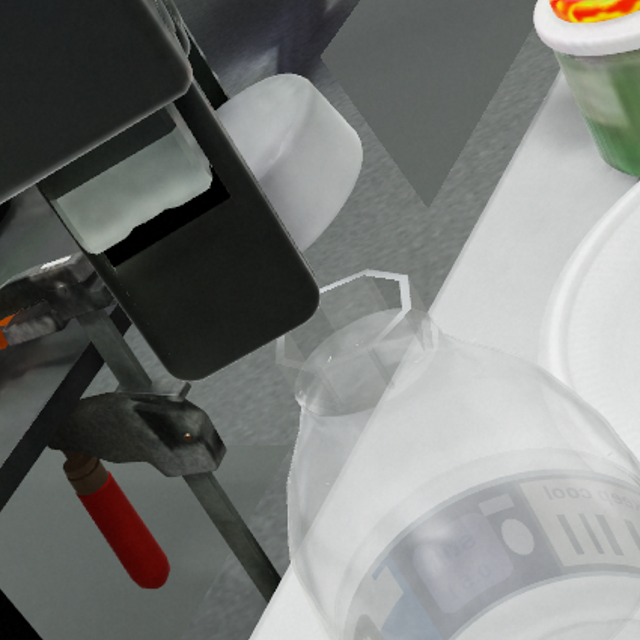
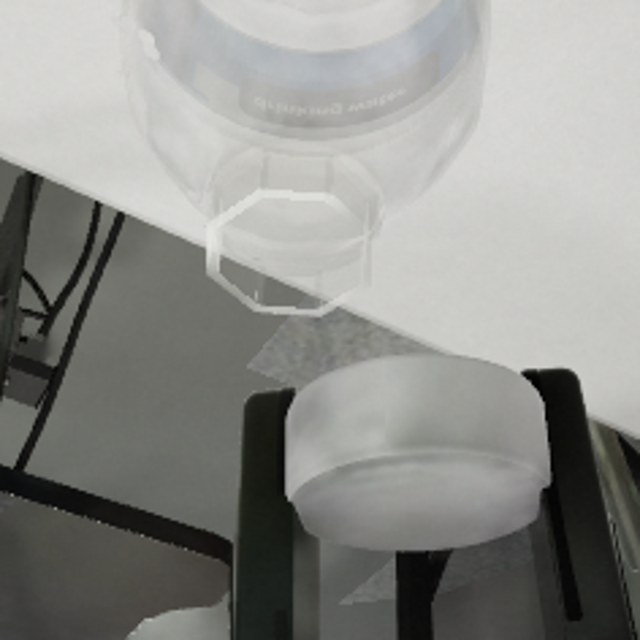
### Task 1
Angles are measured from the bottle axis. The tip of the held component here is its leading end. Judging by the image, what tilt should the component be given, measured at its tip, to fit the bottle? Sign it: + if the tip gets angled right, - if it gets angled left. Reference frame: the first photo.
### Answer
-12.6°
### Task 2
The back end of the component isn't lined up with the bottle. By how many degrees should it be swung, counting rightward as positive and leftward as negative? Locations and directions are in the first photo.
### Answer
+12.6°
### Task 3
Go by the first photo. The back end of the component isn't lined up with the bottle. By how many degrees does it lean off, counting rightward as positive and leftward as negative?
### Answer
-12.6°
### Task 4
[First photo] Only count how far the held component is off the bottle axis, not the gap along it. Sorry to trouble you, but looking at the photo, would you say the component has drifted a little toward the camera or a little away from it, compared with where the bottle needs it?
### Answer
toward
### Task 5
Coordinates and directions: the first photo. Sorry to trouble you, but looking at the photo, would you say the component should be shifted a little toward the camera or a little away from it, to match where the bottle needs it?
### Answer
away
